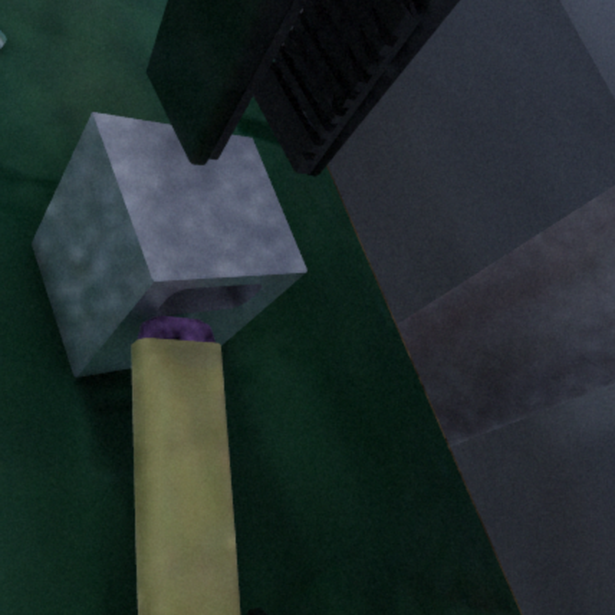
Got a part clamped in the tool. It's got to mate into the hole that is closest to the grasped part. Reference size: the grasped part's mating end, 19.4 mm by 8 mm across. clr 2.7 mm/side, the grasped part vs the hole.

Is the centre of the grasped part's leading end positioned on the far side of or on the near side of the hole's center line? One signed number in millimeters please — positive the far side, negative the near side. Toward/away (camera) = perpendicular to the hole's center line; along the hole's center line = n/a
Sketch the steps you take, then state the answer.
Leading end at (176, 320), hole at (211, 299)
Gap along the axis ≈ 3.0 mm
Pushed straight in, it lands at (171, 308)
Its miss has a component of 3.3 px to the near side
Scale that way ≈ 1.52 px/mm
Offset = 3.3 / 1.52 = 2.2 mm
=> -2.2
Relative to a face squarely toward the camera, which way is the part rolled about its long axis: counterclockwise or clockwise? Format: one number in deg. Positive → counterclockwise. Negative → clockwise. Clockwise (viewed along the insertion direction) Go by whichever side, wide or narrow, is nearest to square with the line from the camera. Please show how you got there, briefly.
Across its leading end, its midline runs from (141, 317) to (208, 323)
Square to the camera, that would run from (139, 321) to (211, 319)
So it's rolled about 23° clockwise
=> -23
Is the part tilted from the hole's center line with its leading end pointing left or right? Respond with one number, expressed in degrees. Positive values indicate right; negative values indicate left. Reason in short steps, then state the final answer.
Leading end at (176, 320)
50 mm back along its center line: (187, 549)
If it were straight, that would be at (252, 530)
The difference has a component of 67.1 px left
At about 5.06 px/mm, that's 67.1 / 5.06 = 13.3 mm
Its tail end leans asin(13.3 / 50) = 15° that way, so its leading end points right
=> 15
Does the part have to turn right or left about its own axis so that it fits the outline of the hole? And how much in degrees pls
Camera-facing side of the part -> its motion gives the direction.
Right, 3 degrees
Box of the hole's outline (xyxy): [157, 284, 261, 315]
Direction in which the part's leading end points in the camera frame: [-0.13, -0.96, 0.26]
